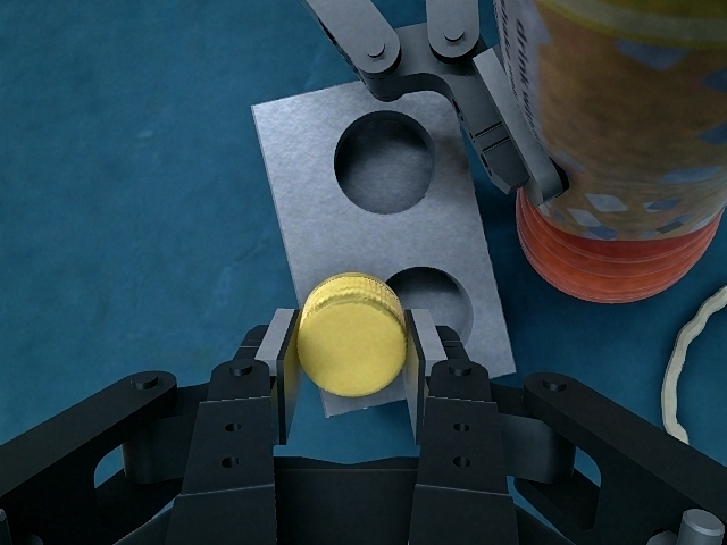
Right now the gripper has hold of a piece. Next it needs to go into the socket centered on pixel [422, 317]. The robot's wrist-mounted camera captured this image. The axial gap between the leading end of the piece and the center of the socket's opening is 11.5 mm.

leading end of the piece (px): x=352, y=321
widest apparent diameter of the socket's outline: 103 px
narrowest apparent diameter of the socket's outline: 102 px
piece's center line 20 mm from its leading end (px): x=352, y=348
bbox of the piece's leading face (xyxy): [302, 272, 403, 366]
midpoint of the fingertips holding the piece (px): x=352, y=348
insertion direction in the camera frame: [-0.01, -0.02, 1.00]
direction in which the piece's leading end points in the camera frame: [-0.01, -0.29, 0.96]
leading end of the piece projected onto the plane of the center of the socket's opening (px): x=353, y=316
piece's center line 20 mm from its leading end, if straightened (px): x=352, y=329

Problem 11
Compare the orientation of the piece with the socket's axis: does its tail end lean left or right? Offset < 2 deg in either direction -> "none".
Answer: none

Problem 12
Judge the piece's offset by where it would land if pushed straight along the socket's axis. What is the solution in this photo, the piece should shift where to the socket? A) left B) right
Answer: B

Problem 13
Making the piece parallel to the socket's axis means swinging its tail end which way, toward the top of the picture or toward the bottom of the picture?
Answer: up

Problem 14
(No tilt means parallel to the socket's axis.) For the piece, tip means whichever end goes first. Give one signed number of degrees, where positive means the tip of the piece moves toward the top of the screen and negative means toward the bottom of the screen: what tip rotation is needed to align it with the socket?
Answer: -15

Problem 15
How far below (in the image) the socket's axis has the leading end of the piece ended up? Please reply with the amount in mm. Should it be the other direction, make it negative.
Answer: -0.3
